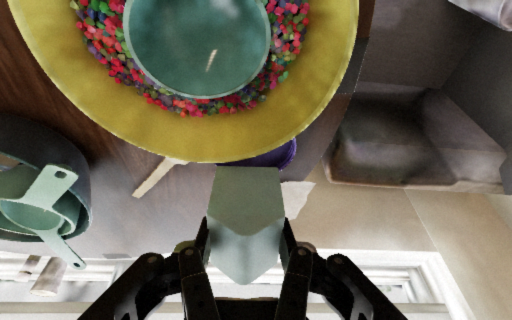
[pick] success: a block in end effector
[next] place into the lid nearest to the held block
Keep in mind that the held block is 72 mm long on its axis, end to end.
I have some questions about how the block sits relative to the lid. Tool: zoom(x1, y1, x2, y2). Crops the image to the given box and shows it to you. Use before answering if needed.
zoom(70, 20, 370, 320)
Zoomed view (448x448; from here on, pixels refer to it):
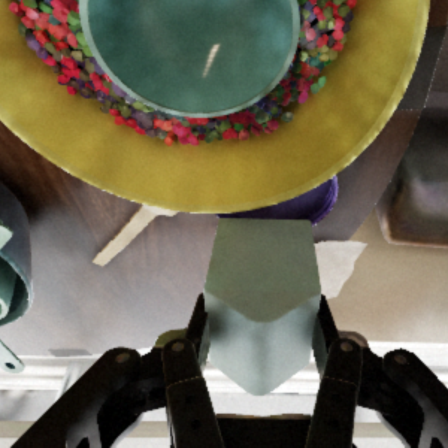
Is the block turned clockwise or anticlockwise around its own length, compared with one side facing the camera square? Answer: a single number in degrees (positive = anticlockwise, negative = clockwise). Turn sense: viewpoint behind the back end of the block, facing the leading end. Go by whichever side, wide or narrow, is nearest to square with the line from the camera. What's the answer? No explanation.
-0.9
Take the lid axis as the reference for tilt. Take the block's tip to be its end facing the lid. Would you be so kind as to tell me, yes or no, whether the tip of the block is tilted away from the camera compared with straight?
Yes
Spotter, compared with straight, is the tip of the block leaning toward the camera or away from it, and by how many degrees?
Away from the camera, 13.5°
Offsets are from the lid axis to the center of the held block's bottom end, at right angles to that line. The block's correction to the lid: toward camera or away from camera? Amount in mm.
Away from camera, 8.8 mm.
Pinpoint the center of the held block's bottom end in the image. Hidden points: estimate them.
(263, 253)
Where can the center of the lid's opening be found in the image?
(272, 195)
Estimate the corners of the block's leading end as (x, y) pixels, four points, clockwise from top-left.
(218, 216), (310, 219), (302, 286), (221, 284)
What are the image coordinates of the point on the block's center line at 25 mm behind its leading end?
(263, 284)
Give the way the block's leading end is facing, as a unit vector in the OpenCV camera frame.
[-0.02, -0.54, 0.84]
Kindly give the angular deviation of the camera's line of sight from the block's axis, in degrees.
40.0 degrees
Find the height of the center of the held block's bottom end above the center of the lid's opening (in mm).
57.9 mm
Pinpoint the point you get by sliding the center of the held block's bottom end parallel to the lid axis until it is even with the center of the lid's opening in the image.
(263, 186)
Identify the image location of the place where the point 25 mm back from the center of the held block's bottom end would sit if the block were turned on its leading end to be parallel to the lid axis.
(263, 291)
